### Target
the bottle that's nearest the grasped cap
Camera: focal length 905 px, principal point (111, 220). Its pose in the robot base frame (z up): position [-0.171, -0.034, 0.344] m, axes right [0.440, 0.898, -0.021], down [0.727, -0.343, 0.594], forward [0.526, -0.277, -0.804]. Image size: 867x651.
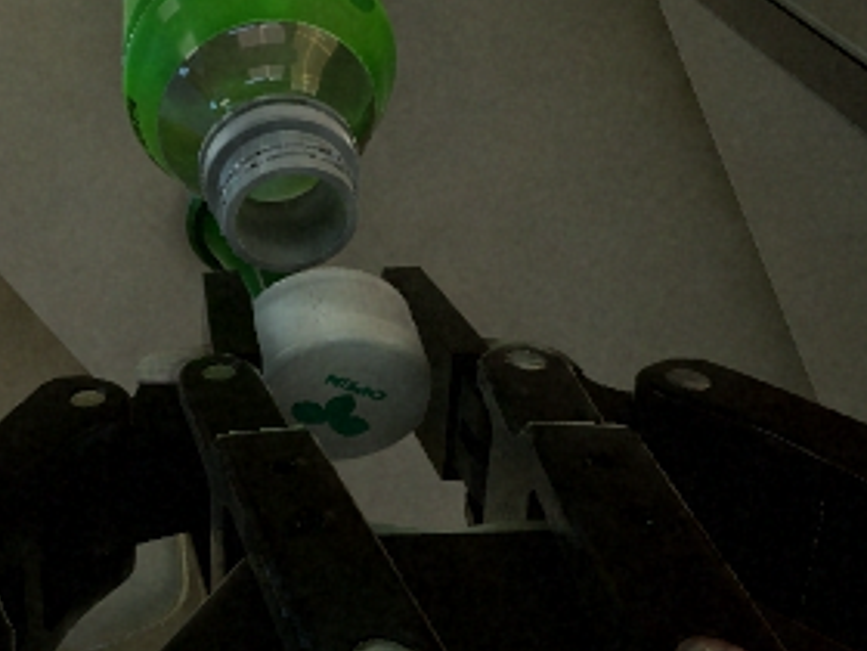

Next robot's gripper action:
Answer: Move the grasped cap 1 mm to the left and 9 mm toward the viewer. Then guide it straight on.
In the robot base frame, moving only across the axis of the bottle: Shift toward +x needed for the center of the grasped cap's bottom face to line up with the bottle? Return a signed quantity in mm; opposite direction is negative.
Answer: -9
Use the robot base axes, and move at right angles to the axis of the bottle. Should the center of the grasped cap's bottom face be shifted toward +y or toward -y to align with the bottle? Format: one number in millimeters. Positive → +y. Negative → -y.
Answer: 0
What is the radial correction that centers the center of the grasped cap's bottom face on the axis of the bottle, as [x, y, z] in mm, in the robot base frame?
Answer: [-8.6, 0.3, 0.0]
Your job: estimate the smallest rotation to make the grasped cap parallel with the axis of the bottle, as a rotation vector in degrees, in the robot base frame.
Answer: [0, 0, 0]
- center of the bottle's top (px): (291, 222)
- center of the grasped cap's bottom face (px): (322, 330)
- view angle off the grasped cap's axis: 44°
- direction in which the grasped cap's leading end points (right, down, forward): [0.02, -0.59, 0.81]
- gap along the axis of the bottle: 21 mm
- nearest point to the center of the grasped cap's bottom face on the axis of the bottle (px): (308, 296)
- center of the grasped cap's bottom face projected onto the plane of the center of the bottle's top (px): (304, 254)
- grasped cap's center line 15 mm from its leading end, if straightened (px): (338, 394)
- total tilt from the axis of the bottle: 0°
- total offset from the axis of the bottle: 9 mm
